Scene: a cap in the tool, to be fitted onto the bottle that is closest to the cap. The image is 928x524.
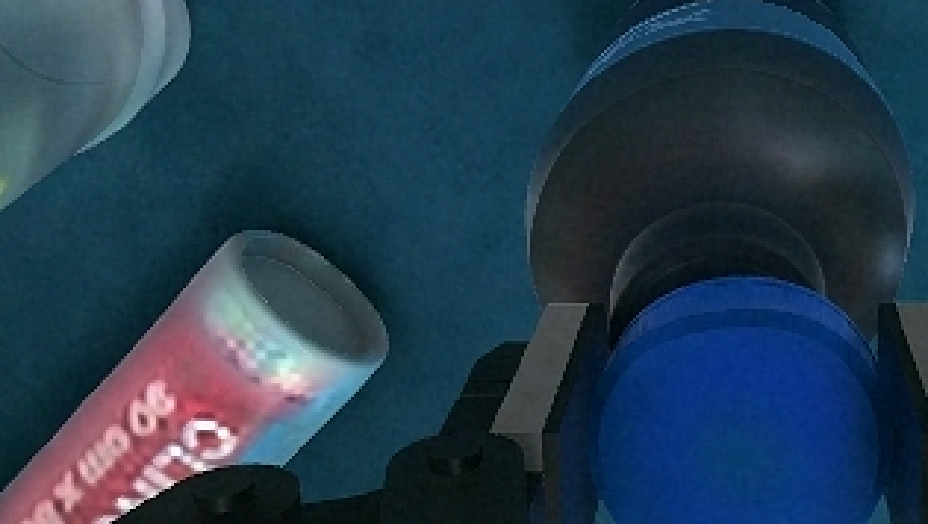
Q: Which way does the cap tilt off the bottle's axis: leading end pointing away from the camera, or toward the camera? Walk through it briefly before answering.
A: If it were straight, the cap would be seen about 28° from end-on
It's seen about 18° from end-on
Its back end leans 28 - 18 = 10° toward the camera, so its leading end points away from the camera
=> Away
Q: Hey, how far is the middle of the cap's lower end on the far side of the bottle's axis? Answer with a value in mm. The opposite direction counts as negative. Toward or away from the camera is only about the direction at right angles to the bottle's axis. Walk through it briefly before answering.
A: Leading end at (741, 405), bottle at (718, 349)
Gap along the axis ≈ 5.2 mm
Pushed straight on, it lands at (740, 385)
Its miss has a component of 36.9 px away from the camera
Scale that way ≈ 7.32 px/mm
Offset = 36.9 / 7.32 = 5.0 mm
=> 5.0
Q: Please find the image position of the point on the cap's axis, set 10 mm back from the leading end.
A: (741, 434)
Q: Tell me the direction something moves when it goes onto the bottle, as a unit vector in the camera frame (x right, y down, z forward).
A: [-0.02, -0.25, 0.97]
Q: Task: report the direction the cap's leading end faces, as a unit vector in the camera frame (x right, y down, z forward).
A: [-0.01, -0.08, 1.00]
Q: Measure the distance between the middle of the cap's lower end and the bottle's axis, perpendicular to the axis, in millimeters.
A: 5.6
